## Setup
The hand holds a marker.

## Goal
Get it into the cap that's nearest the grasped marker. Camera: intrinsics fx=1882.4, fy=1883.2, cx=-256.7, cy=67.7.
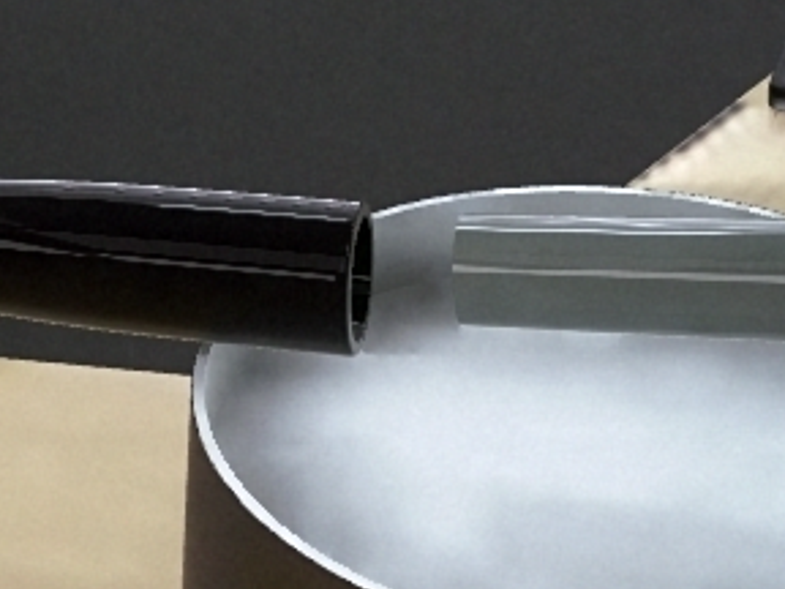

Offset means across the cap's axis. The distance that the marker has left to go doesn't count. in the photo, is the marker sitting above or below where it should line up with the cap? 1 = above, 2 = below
1

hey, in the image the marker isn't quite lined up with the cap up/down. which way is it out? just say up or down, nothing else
up

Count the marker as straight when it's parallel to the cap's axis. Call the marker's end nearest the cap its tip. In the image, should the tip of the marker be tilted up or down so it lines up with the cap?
up

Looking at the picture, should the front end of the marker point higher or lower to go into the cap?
higher

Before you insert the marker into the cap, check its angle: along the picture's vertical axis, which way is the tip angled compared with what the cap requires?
Down

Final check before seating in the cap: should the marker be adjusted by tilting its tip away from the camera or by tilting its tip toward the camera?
It should be adjusted by tilting its tip 3° toward the camera.

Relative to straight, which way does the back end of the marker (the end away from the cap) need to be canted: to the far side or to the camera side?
Far side

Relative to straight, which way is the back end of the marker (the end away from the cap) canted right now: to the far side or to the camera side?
Camera side
